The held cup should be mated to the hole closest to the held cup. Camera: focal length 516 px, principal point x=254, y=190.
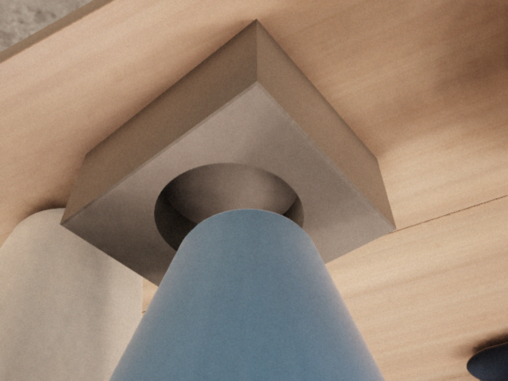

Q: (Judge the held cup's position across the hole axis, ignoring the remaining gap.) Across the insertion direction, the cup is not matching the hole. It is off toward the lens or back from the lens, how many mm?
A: Toward the lens, 3.5 mm.
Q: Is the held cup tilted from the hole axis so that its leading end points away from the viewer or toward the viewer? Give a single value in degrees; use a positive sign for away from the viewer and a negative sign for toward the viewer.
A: 5
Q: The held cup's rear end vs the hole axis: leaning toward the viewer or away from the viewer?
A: Toward
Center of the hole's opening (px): x=229, y=220
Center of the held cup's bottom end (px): x=247, y=257
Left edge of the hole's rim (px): x=154, y=218
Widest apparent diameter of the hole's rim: 149 px
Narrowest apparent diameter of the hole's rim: 104 px
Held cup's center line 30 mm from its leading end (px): x=247, y=338
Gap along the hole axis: 19.3 mm
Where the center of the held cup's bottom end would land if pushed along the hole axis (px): x=248, y=213
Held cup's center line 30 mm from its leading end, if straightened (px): x=246, y=345
